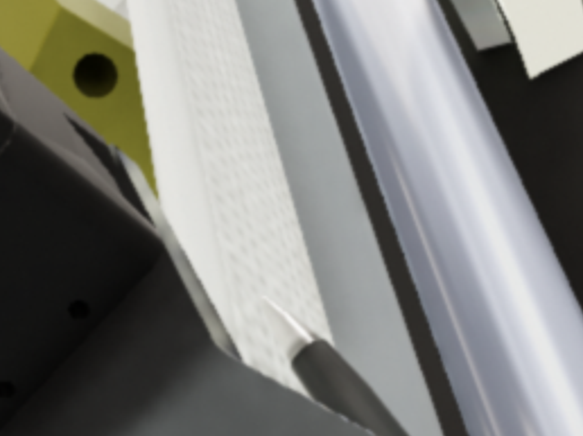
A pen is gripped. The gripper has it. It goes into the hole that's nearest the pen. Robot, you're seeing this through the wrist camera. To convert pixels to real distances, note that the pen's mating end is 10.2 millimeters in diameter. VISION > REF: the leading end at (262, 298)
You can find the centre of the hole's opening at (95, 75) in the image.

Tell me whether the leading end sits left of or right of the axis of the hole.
left
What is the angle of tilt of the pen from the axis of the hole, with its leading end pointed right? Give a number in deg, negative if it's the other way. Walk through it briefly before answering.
Leading end at (262, 298)
30 mm back along its center line: (353, 410)
If it were straight, that would be at (336, 397)
The difference has a component of 19.6 px right
At about 5.34 px/mm, that's 19.6 / 5.34 = 3.7 mm
Its tail end leans asin(3.7 / 30) = 7° that way, so its leading end points left
Answer: -7
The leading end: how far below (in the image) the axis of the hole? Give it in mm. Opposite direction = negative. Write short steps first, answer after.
Leading end at (262, 298), hole at (95, 75)
Gap along the axis ≈ 104.5 mm
Pushed straight in, it lands at (89, 66)
Its miss has a component of 10.3 px up in the image
Scale that way ≈ 3.93 px/mm
Offset = 10.3 / 3.93 = 2.6 mm
Answer: -2.6
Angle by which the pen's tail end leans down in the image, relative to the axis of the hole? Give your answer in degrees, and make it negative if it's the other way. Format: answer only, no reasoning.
12
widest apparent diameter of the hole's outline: 46 px
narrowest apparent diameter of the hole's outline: 44 px
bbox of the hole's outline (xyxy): [73, 52, 117, 98]
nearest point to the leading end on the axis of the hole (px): (268, 307)
